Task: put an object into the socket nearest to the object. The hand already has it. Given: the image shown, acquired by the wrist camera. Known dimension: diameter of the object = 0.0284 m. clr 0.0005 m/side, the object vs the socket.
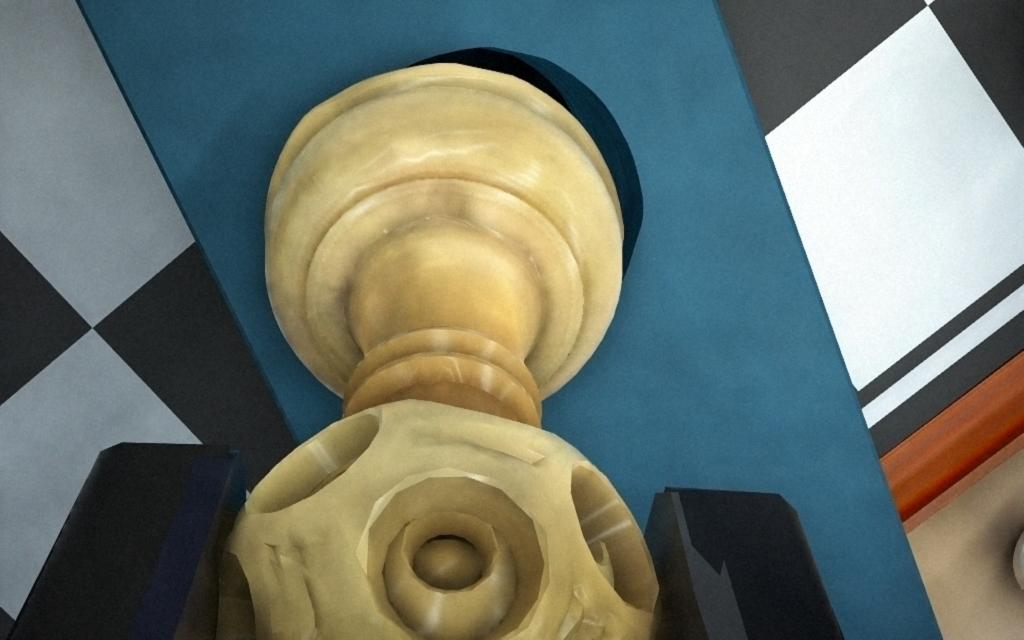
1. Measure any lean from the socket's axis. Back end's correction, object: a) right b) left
a
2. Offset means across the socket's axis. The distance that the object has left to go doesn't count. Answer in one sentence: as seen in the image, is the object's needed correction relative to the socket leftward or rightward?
Its needed correction is rightward.
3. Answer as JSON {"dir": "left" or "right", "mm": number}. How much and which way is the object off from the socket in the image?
{"dir": "left", "mm": 3.9}
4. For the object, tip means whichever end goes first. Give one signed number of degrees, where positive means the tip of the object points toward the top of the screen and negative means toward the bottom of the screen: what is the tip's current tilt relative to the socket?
17
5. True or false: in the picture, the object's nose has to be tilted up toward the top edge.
False
